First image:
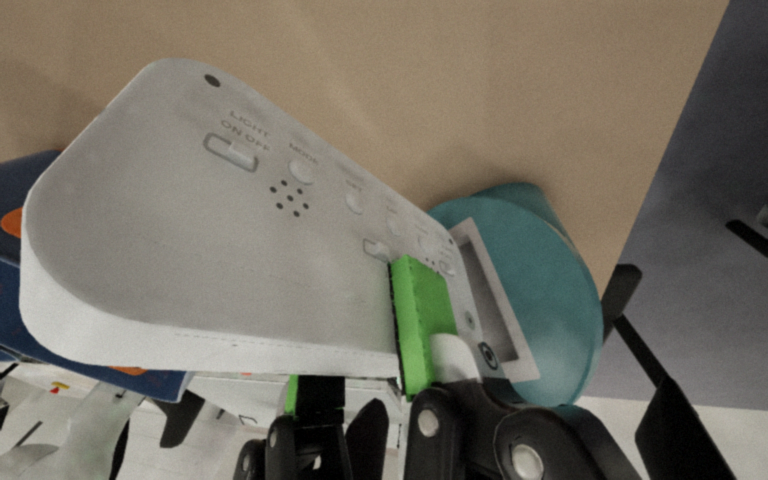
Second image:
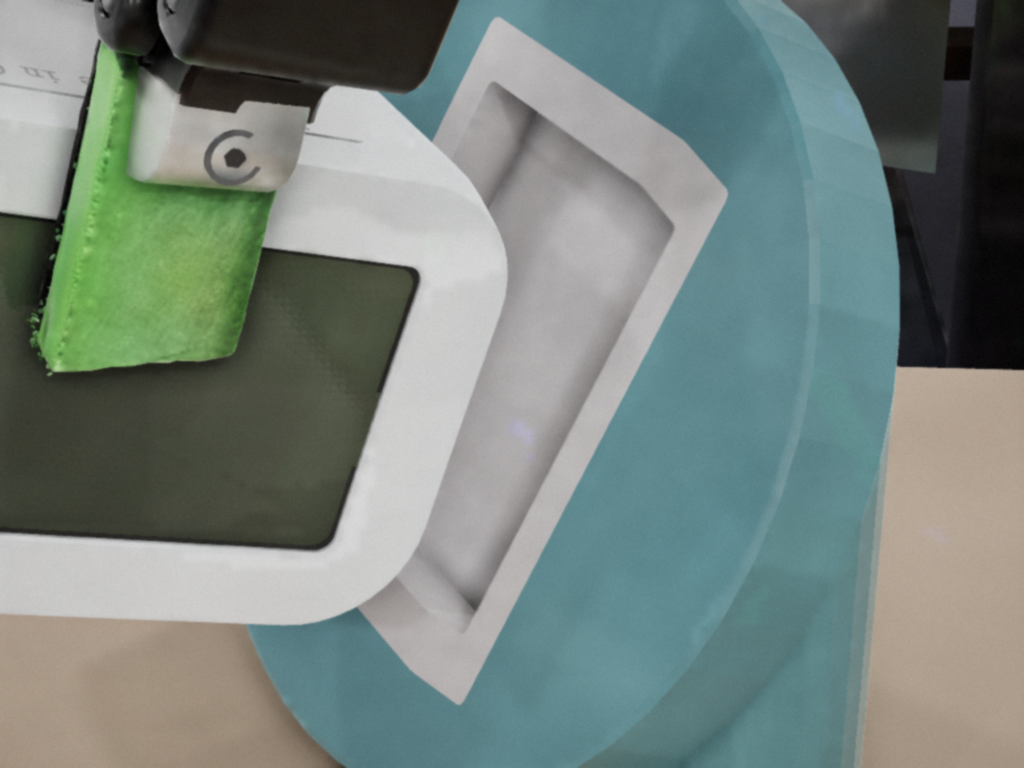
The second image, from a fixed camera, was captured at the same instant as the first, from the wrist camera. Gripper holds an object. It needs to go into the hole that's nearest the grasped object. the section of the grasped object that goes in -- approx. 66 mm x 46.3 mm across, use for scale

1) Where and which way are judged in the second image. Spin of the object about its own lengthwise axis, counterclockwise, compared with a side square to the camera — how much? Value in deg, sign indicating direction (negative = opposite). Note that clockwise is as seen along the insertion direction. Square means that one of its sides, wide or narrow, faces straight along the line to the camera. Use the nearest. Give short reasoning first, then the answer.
Across its leading end, its midline runs from (359, 488) to (457, 197)
Square to the camera, that would run from (388, 510) to (425, 182)
So it's rolled about 24° clockwise
Final answer: -24

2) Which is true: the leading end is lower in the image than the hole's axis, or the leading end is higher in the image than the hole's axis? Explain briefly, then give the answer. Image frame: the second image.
Leading end at (407, 346), hole at (475, 352)
Gap along the axis ≈ 13.8 mm
Pushed straight in, it lands at (479, 364)
Its miss has a component of 10.4 px toward the bottom of the picture
Scale that way ≈ 6.88 px/mm
Offset = 10.4 / 6.88 = 1.5 mm
Final answer: lower

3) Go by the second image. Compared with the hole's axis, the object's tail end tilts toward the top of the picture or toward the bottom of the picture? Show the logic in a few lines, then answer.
Leading end at (407, 346)
50 mm back along its center line: (70, 308)
If it were straight, that would be at (106, 272)
The difference has a component of 44.8 px toward the bottom of the picture
At about 7.76 px/mm, that's 44.8 / 7.76 = 5.8 mm
Its tail end leans asin(5.8 / 50) = 7° that way, so its leading end points toward the top of the picture
Final answer: down

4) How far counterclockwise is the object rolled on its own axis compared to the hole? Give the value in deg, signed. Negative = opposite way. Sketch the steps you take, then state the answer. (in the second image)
Across its leading end, its midline runs from (359, 488) to (457, 197)
Matched to the hole, that would run from (360, 490) to (456, 195)
So it's rolled about 1° clockwise
Final answer: -1

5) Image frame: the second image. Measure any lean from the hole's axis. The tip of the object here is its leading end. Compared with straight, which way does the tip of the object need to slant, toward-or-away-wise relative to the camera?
Away from the camera

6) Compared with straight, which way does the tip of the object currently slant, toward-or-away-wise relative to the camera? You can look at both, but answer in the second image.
Toward the camera

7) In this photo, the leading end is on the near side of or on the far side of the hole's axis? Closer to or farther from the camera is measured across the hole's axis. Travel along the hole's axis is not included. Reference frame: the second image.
near side

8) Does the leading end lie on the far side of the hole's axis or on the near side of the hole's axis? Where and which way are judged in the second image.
near side

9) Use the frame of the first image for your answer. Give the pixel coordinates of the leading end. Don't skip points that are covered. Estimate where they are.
(435, 303)

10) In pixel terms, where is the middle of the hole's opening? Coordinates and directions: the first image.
(453, 304)

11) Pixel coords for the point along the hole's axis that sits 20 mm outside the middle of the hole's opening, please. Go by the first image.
(431, 304)

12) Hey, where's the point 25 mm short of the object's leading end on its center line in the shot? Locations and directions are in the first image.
(406, 293)

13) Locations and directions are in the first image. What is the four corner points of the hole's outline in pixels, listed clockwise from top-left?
(408, 267), (467, 232), (520, 361), (438, 377)

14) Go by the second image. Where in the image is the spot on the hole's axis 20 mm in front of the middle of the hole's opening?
(369, 326)

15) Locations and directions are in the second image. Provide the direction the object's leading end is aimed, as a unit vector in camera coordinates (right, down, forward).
[0.85, 0.09, 0.51]

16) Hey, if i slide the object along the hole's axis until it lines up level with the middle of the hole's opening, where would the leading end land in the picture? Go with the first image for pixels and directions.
(450, 304)
